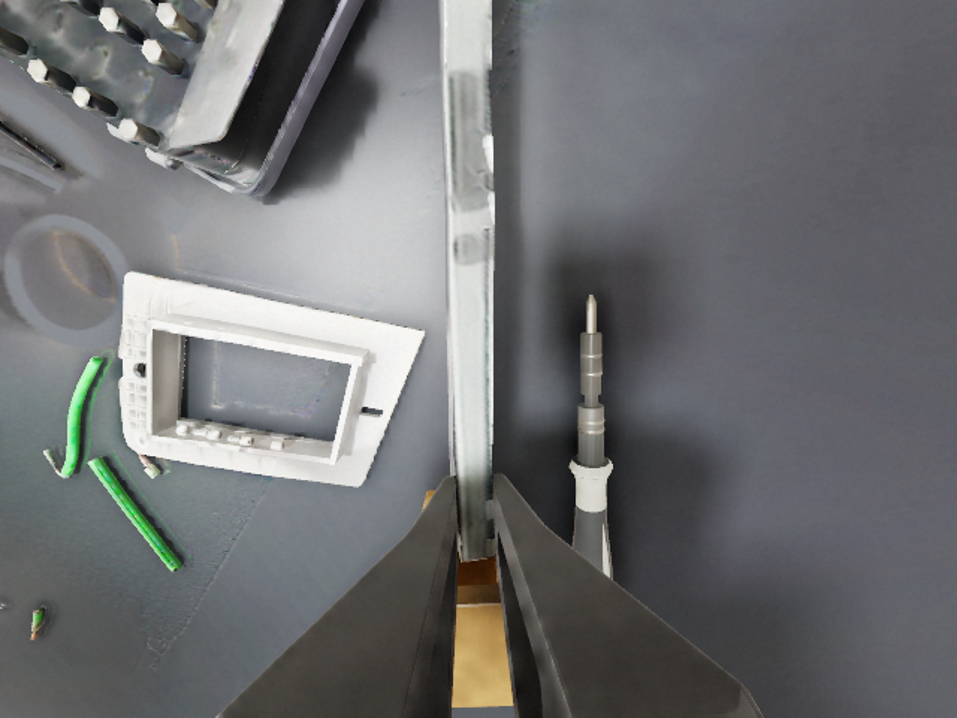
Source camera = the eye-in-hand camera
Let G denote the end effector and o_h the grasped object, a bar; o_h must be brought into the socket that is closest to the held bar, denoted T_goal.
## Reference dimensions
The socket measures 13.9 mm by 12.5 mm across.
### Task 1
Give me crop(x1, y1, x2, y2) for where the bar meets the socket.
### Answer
crop(390, 380, 600, 590)
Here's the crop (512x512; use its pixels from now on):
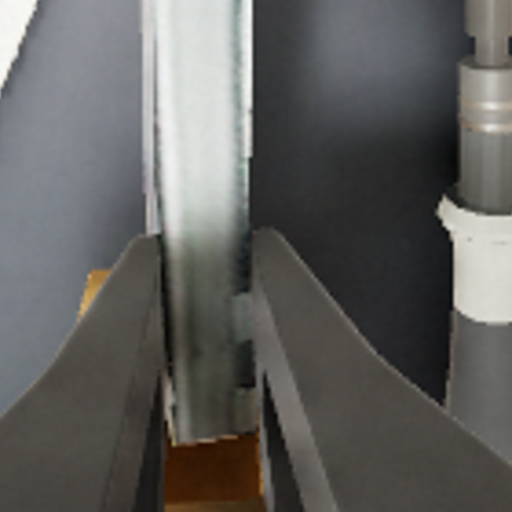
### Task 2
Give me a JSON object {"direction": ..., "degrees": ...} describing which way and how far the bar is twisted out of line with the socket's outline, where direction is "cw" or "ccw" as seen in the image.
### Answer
{"direction": "ccw", "degrees": 12}
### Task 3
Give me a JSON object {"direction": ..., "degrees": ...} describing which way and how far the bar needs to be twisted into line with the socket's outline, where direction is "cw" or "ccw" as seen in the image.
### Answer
{"direction": "cw", "degrees": 12}
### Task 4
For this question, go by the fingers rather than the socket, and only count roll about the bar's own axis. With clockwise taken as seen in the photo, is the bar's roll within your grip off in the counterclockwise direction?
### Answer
Yes
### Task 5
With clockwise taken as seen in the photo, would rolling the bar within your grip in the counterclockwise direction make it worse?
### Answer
Yes
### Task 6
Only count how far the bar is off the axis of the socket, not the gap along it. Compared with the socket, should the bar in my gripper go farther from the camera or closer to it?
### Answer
It should go closer to the camera.
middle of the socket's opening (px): [207, 458]
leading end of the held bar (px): [205, 412]
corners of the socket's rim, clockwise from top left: [158, 420], [257, 417], [262, 500], [151, 504]
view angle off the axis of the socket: 50°
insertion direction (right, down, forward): [0.04, 0.98, 0.21]
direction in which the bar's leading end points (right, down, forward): [0.02, 0.98, 0.20]
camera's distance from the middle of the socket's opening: 13.1 cm
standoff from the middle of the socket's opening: 2.9 mm
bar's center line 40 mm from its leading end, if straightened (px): [191, 106]
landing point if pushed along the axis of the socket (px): [206, 433]
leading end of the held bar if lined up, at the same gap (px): [206, 436]
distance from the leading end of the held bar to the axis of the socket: 4.3 mm
